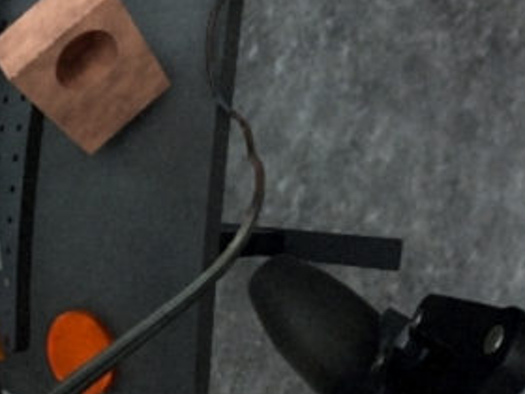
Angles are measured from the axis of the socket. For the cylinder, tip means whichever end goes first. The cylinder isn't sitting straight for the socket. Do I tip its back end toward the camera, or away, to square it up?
Away

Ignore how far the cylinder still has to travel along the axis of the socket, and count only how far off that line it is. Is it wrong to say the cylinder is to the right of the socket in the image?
Yes
